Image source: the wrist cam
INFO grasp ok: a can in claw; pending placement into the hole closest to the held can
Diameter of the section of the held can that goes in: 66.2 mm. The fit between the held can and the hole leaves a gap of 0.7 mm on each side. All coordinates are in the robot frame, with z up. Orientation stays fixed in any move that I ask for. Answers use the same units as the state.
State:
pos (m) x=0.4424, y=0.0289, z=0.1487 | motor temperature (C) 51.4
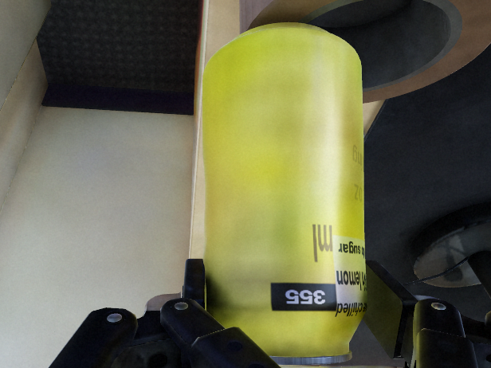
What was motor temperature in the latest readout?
51.4 C
